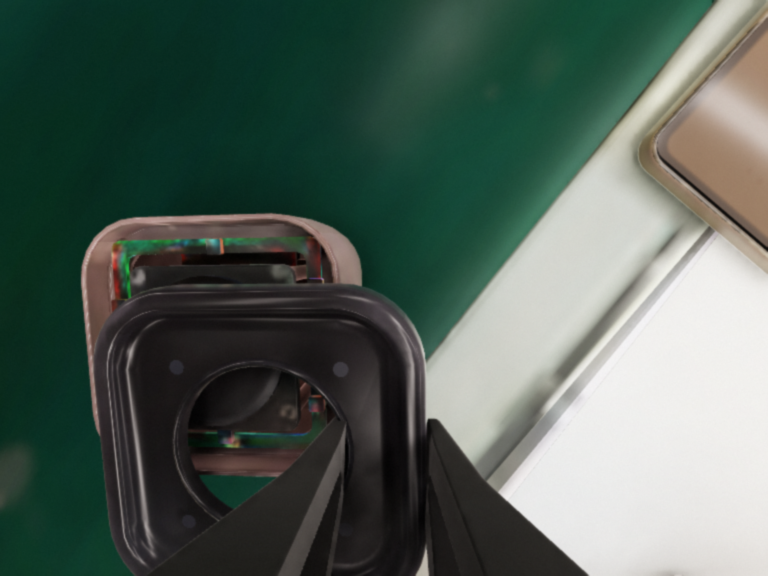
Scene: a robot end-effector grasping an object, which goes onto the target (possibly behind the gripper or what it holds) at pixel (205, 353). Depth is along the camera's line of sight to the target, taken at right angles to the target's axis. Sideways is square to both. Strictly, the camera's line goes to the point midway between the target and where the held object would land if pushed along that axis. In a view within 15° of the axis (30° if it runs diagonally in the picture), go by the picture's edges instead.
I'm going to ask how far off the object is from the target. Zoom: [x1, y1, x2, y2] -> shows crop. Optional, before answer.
[50, 136, 490, 576]
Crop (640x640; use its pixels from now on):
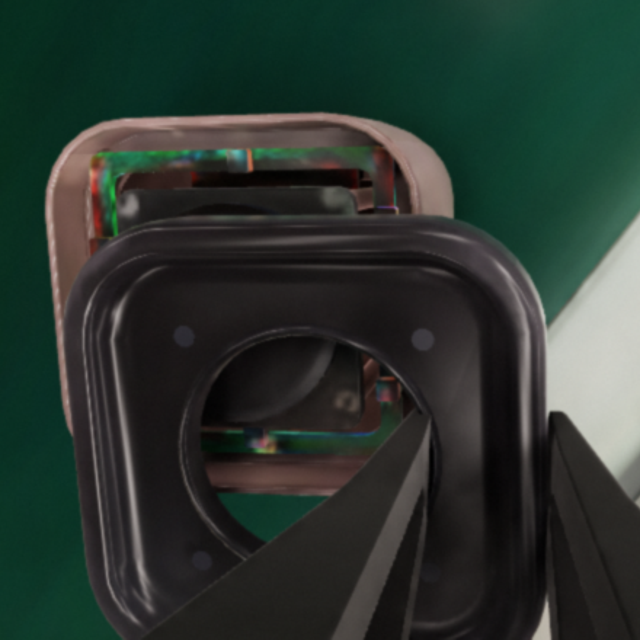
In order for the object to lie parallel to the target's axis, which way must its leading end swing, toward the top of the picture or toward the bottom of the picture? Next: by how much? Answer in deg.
1° down
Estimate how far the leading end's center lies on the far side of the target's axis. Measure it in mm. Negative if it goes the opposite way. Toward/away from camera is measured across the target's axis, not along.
-2.7
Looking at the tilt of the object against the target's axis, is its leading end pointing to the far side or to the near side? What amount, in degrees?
1° to the near side
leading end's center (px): (317, 442)
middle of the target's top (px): (226, 315)
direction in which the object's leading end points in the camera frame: [0.09, -0.11, 0.99]
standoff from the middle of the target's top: 7.9 mm
